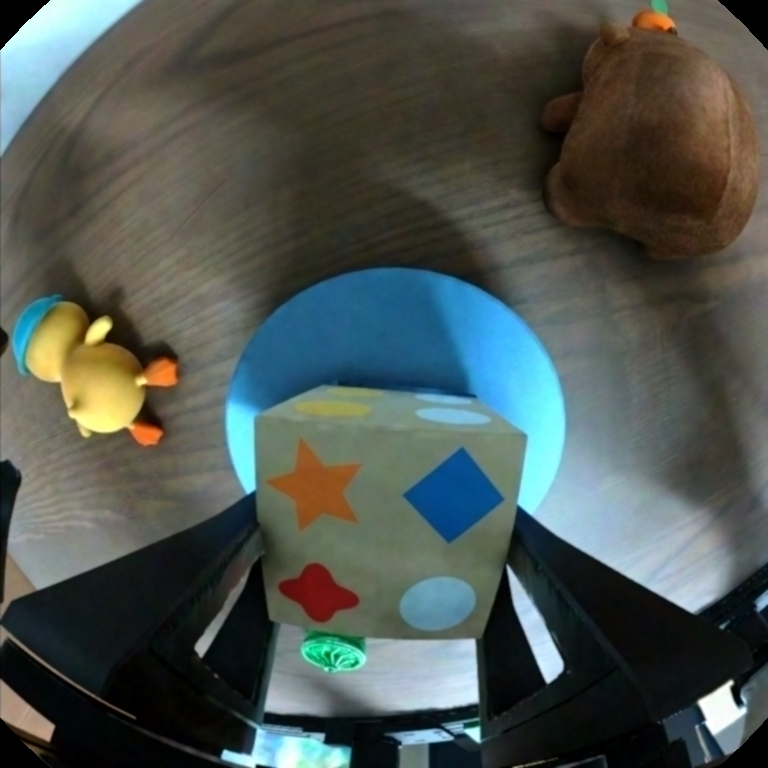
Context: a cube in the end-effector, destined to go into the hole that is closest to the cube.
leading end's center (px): (391, 465)
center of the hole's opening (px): (392, 456)
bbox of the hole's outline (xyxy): [319, 376, 480, 519]
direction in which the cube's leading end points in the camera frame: [0.05, -0.11, 0.99]
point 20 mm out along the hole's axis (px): (390, 490)
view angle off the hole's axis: 30 degrees
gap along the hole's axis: 7 mm
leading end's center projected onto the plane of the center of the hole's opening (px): (392, 455)
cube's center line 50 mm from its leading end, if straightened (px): (381, 590)

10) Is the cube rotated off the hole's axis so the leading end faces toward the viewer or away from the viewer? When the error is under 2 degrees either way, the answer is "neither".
away

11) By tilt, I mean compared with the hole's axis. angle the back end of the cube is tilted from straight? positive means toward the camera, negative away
+12°

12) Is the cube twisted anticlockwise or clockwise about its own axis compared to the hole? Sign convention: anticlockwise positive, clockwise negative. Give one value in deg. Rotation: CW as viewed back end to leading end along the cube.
1

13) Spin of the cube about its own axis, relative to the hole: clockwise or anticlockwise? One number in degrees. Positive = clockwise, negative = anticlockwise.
-1

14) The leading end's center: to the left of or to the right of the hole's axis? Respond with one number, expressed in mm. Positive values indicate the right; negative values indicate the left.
0

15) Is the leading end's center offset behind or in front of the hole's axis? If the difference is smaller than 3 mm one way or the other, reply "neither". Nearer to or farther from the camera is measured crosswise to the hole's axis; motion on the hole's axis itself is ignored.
neither
